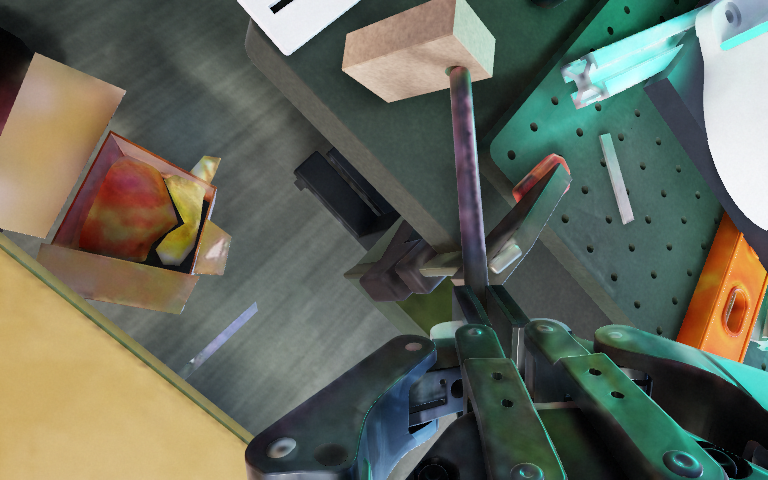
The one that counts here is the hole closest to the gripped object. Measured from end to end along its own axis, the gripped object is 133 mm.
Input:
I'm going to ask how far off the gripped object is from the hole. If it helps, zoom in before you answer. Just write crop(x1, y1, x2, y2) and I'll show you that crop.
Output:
crop(420, 20, 530, 130)
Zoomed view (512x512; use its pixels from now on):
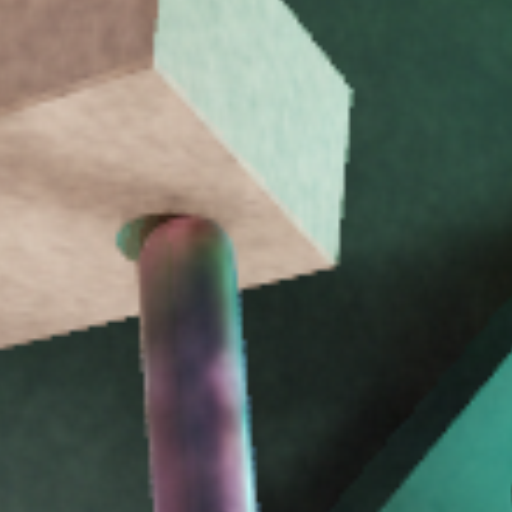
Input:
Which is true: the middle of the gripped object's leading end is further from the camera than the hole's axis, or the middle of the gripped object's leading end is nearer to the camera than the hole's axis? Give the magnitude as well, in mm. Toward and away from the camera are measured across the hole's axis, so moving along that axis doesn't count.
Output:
nearer, 4.8 mm
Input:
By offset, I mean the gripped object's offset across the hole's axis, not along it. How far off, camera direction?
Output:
4.8 mm too close to the camera.
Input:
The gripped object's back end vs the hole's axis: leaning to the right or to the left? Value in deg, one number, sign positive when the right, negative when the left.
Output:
9
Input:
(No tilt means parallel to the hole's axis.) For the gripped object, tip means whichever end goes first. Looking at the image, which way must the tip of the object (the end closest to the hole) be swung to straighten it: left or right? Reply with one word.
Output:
right
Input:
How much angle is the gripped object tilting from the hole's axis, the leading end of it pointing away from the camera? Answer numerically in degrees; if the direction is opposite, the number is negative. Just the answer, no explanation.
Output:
4
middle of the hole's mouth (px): (169, 241)
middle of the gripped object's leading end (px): (184, 237)
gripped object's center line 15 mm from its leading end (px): (195, 380)
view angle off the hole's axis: 60°
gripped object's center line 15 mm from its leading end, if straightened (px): (169, 385)
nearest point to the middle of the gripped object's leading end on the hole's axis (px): (167, 263)
